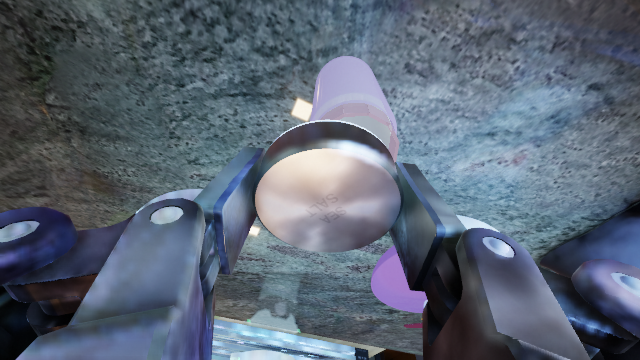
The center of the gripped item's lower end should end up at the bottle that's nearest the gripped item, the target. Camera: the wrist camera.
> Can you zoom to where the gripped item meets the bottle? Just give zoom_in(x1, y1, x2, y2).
zoom_in(210, 0, 460, 250)
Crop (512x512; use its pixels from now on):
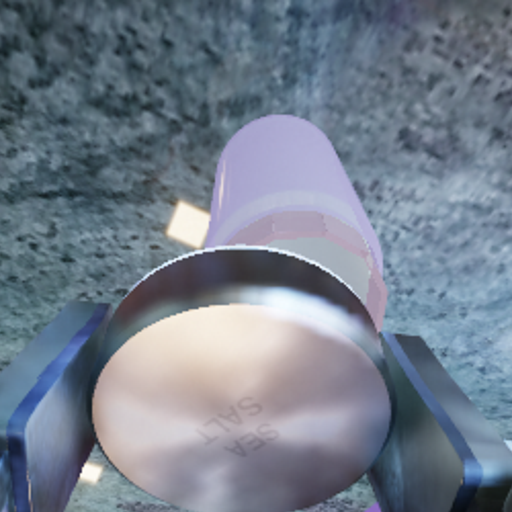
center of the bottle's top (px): (296, 314)
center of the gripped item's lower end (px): (240, 369)
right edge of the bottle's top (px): (387, 306)
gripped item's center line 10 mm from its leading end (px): (239, 411)
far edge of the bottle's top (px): (298, 381)
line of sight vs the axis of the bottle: 33 degrees
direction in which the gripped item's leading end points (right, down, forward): [0.03, -0.63, 0.78]
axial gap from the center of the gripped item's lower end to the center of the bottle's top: 27 mm
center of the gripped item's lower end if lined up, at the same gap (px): (308, 398)
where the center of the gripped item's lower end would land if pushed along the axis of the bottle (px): (241, 288)

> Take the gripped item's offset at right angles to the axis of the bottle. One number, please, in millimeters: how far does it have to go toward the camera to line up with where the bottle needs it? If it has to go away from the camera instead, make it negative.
-7 mm

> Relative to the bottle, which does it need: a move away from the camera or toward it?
away

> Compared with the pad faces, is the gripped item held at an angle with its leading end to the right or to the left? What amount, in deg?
left, 1 degree
